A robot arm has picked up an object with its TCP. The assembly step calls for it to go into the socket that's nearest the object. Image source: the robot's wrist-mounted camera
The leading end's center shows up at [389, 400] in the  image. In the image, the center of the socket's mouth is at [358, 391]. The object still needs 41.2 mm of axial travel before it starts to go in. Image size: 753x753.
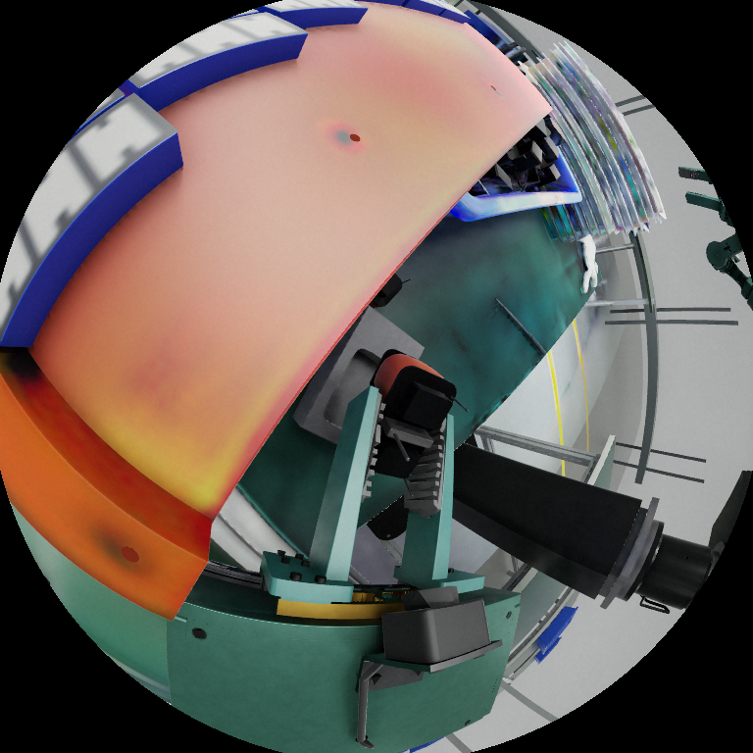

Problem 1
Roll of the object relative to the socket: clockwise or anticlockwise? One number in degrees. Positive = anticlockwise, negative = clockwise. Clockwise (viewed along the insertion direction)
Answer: 10

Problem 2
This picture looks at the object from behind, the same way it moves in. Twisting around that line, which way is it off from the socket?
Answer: Counterclockwise.

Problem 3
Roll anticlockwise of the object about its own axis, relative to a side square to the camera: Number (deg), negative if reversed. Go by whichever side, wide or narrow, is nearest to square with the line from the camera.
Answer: 35

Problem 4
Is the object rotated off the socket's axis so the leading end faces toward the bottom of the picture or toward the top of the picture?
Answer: Up

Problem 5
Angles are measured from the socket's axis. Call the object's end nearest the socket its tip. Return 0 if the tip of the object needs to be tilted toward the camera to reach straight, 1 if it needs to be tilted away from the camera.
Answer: 0

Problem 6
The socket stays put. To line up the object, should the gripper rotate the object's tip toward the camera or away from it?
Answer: Rotate the tip 9° toward the camera.

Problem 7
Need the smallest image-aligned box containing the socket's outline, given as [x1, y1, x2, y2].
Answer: [323, 348, 391, 434]

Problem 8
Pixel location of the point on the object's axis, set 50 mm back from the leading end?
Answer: [422, 455]

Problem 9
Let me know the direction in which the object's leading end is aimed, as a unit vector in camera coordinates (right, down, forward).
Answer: [-0.21, -0.34, 0.92]

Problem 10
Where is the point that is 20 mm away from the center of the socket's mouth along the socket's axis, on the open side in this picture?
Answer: [371, 395]

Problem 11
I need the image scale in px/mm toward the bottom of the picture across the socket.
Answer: 1.5

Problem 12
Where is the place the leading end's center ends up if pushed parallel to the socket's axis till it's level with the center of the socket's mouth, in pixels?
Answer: [358, 391]

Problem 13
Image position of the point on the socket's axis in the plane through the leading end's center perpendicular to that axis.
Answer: [389, 400]
